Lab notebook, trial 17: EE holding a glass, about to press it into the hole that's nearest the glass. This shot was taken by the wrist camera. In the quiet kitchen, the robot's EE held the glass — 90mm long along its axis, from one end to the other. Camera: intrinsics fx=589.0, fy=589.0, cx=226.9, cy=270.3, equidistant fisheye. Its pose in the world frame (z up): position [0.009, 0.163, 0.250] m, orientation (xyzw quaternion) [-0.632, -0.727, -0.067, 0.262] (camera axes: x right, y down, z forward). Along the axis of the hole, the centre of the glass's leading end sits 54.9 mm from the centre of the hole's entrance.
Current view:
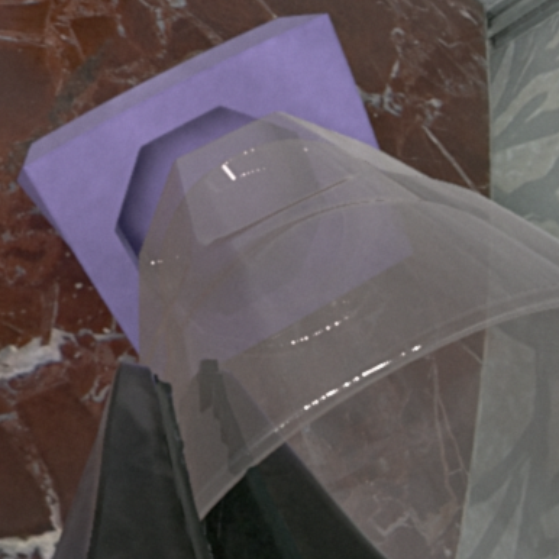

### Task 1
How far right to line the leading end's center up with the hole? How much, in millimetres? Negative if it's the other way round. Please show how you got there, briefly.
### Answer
Leading end at (271, 237), hole at (225, 216)
Gap along the axis ≈ 54.9 mm
Pushed straight in, it lands at (217, 186)
Its miss has a component of 7.6 px left
Scale that way ≈ 2.88 px/mm
Offset = 7.6 / 2.88 = 2.6 mm
=> 2.6
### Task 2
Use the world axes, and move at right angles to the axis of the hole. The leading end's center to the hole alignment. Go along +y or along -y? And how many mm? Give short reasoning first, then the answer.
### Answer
Move right ≈ 2.6 mm, along [-0.23, 0.94, 0.27]
Move down in the image ≈ 10.5 mm, along [0.77, 0.34, -0.54]
y: 2.6 × 0.94 + 10.5 × 0.34 = 6.0 mm
=> 6.0 mm +y
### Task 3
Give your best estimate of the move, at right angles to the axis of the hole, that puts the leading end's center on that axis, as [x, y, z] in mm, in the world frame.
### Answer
[7.5, 6.1, -5.0]
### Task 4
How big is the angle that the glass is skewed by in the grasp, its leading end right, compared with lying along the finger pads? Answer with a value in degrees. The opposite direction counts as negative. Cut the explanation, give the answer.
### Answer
-2
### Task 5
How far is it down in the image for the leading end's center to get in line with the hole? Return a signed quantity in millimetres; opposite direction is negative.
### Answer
10.5
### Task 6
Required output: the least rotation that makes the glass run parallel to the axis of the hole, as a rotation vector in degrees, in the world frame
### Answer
[1, -9, -1]
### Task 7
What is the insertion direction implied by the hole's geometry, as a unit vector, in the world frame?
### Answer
[-0.59, 0.08, -0.80]
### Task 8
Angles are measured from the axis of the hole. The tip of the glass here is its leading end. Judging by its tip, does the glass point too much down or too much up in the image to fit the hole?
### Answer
up
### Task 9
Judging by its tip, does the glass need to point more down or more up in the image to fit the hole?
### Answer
down
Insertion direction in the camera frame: [-0.26, -0.36, 0.90]
